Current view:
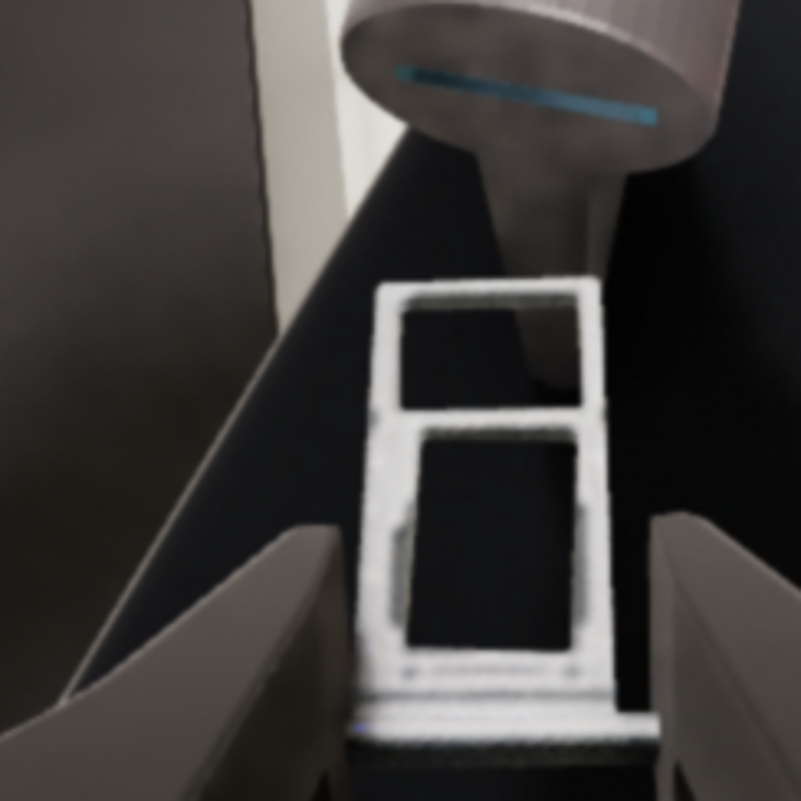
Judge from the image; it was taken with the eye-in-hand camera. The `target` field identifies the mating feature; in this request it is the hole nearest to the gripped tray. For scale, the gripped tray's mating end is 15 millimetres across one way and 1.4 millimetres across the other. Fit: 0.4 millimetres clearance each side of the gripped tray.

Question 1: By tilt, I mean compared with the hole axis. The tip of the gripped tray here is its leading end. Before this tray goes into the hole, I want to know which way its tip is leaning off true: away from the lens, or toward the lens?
Away from the lens

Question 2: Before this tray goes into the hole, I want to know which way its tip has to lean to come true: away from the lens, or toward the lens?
Toward the lens

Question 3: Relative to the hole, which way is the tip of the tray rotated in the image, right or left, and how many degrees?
Left, 11 degrees

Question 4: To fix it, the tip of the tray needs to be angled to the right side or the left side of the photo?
It needs to be angled to the right side.

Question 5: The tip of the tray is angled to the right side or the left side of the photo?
It is angled to the left side.
